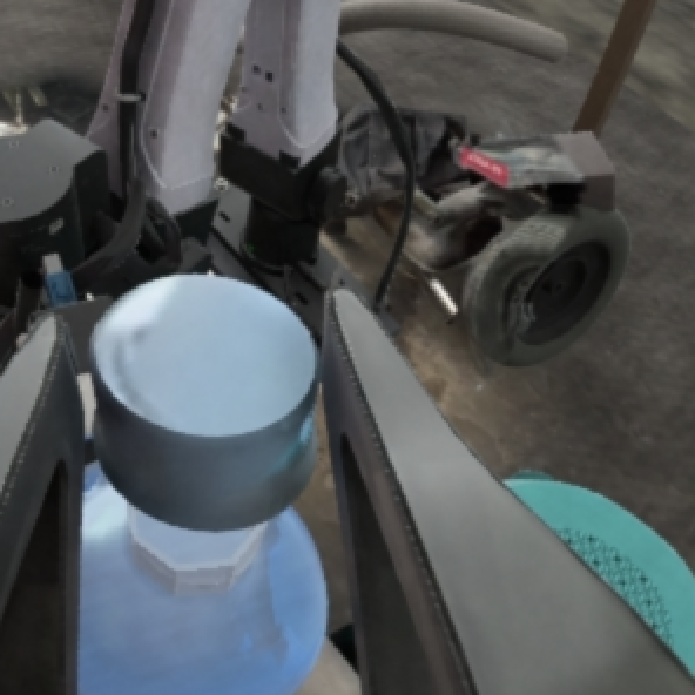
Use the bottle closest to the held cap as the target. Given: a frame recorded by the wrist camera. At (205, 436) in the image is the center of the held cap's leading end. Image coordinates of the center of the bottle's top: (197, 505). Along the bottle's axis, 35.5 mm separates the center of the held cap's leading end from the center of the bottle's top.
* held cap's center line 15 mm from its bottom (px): (211, 373)
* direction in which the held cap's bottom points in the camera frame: [-0.05, 0.77, 0.64]
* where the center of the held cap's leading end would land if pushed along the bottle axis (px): (193, 525)
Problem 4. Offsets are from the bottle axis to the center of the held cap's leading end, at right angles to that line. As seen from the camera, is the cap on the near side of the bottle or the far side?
near
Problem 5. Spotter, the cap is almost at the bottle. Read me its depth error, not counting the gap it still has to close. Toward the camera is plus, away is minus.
+4 mm
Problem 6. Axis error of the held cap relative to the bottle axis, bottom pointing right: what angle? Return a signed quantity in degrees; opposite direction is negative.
+0.7
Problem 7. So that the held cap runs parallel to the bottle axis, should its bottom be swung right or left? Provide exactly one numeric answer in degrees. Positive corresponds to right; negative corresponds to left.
-0.7
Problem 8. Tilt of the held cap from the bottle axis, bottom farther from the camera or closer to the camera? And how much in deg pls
5.4 degrees closer
